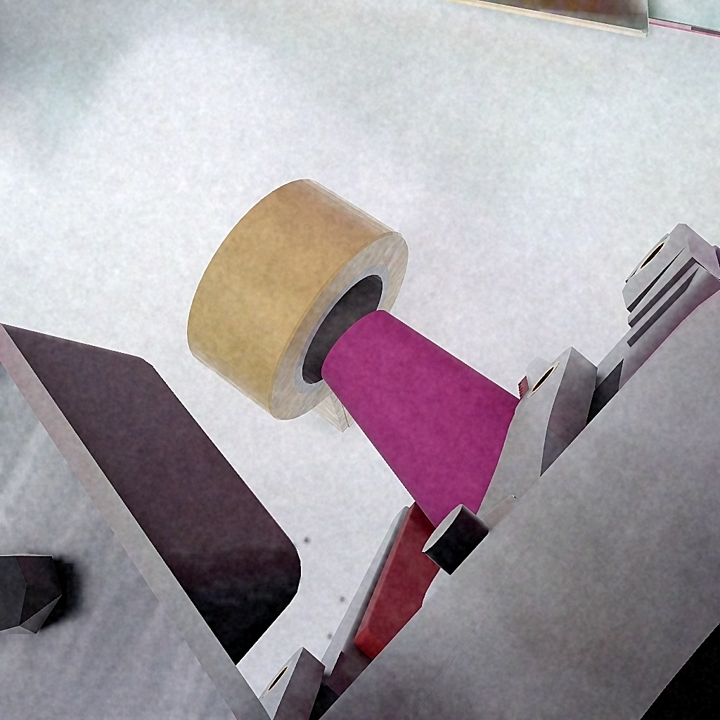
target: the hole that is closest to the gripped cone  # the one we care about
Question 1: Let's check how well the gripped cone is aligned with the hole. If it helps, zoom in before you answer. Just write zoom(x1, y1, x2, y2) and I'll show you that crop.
zoom(200, 180, 540, 520)
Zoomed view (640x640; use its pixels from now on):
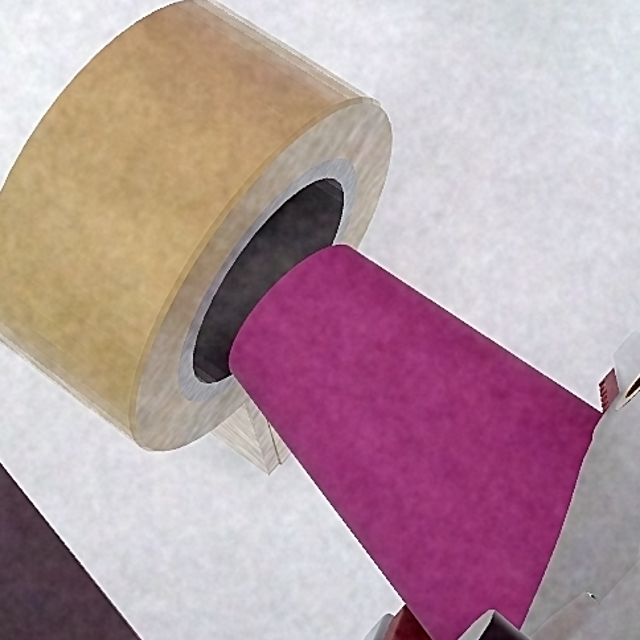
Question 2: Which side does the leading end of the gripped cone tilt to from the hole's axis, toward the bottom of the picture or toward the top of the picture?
up
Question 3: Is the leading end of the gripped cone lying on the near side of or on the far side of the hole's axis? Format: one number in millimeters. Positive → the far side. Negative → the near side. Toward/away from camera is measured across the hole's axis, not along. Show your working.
Leading end at [292, 311], hole at [270, 282]
Gap along the axis ≈ 5.1 mm
Pushed straight in, it lands at [260, 289]
Its miss has a component of 4.6 px to the near side
Scale that way ≈ 2.55 px/mm
Offset = 4.6 / 2.55 = 1.8 mm
So: -1.8
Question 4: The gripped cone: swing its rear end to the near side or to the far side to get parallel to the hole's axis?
far side
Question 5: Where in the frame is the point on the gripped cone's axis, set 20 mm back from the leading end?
[408, 418]
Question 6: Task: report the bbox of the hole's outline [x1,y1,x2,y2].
[192, 178, 343, 382]
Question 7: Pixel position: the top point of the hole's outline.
[339, 182]
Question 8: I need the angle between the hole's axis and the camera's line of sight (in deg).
71
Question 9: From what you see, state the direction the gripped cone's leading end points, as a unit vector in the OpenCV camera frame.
[-0.69, -0.64, 0.34]
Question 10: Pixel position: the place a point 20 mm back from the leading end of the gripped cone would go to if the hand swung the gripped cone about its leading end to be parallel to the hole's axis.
[424, 402]
